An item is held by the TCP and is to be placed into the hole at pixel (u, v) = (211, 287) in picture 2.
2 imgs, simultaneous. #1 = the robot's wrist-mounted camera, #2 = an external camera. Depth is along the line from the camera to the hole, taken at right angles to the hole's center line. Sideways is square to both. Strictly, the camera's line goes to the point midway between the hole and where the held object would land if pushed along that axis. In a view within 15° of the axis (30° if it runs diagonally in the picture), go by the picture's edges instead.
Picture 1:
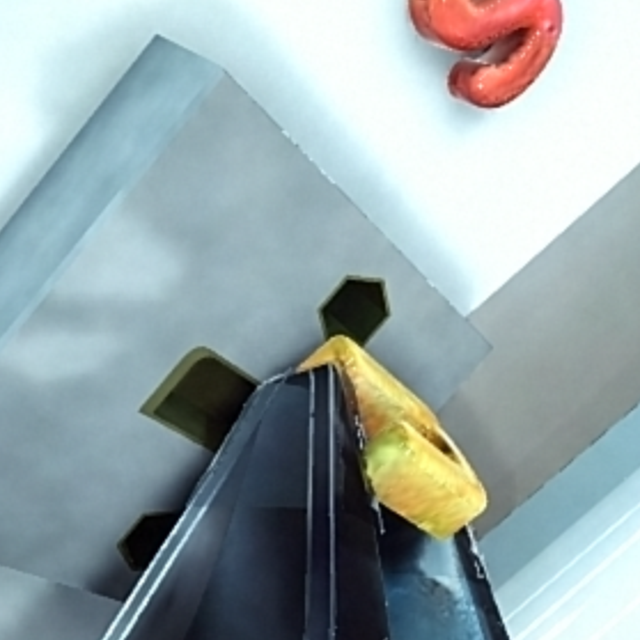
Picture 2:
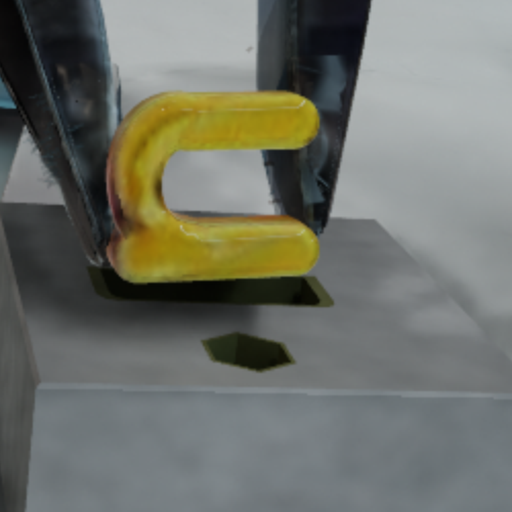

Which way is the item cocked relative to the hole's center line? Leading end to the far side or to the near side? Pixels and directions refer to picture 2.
Near side

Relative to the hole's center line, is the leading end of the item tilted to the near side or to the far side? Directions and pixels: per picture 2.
Near side

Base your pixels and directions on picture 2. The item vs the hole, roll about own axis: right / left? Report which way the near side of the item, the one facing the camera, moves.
Left

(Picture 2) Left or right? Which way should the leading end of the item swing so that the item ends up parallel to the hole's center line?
Left

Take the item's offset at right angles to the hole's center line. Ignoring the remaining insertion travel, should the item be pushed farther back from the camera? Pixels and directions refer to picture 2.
Yes.

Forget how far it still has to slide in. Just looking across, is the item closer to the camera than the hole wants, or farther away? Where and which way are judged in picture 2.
closer
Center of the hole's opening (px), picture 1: (255, 428)
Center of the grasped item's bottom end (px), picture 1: (364, 385)
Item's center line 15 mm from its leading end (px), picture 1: (419, 467)
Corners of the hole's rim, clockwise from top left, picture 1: (204, 351), (342, 440), (296, 492), (150, 414)
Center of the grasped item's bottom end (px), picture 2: (212, 276)
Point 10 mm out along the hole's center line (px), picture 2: (220, 212)
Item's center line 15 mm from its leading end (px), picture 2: (213, 148)
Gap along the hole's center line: 0.7 cm
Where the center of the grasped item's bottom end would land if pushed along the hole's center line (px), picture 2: (206, 329)
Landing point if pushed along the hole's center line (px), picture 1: (341, 361)

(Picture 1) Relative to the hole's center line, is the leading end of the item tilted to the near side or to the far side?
Near side
